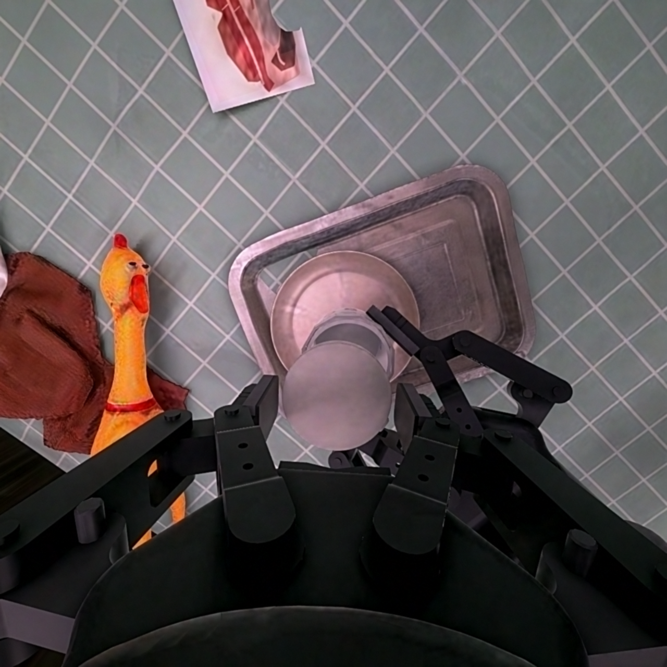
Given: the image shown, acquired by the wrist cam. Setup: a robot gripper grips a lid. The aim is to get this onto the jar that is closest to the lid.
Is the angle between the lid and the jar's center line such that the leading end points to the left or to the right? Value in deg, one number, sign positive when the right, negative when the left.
0

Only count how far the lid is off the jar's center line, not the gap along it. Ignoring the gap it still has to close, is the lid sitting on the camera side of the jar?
No

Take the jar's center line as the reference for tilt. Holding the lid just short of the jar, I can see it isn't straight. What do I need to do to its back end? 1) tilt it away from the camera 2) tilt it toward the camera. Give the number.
1

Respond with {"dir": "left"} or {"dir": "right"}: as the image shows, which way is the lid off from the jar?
{"dir": "left"}

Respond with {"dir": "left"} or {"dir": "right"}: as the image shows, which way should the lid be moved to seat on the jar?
{"dir": "right"}

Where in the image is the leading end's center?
[340, 393]

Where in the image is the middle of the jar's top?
[347, 362]

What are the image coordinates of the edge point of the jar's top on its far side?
[348, 402]

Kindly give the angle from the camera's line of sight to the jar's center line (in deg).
18°

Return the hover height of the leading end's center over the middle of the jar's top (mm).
7.0 mm

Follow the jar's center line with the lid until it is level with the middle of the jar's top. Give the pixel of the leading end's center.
[340, 388]
